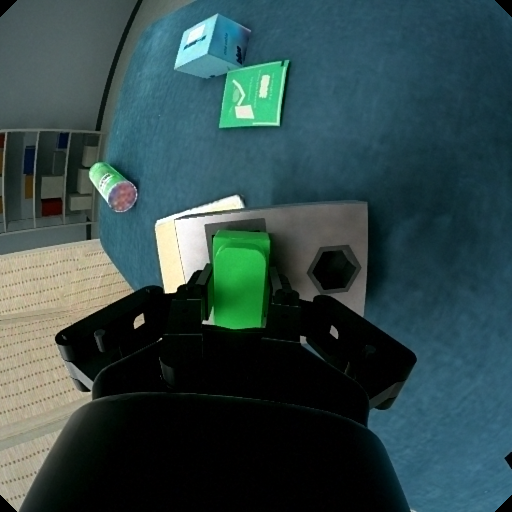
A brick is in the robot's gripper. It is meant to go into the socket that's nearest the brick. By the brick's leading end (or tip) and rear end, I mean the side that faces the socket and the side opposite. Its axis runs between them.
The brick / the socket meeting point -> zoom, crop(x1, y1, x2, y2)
crop(180, 160, 360, 340)
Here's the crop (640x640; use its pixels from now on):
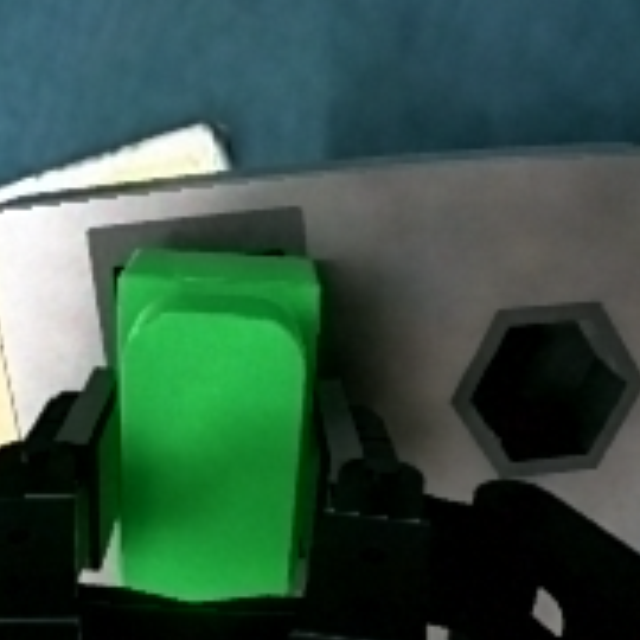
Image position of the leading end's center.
(215, 417)
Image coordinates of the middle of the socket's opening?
(217, 420)
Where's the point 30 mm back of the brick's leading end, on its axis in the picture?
(209, 486)
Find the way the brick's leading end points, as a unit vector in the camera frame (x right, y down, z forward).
[-0.03, -0.28, 0.96]
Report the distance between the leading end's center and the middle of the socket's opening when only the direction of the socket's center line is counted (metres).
0.003 m
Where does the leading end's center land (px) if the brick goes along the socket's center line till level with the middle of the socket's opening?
(217, 411)
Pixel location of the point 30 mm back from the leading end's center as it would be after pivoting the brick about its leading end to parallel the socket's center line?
(195, 484)
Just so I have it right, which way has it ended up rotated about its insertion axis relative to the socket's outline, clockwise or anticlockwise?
Clockwise
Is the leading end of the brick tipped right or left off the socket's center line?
Left
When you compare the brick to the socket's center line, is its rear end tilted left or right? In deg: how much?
Right, 4.1°
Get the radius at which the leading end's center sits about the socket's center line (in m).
0.002 m
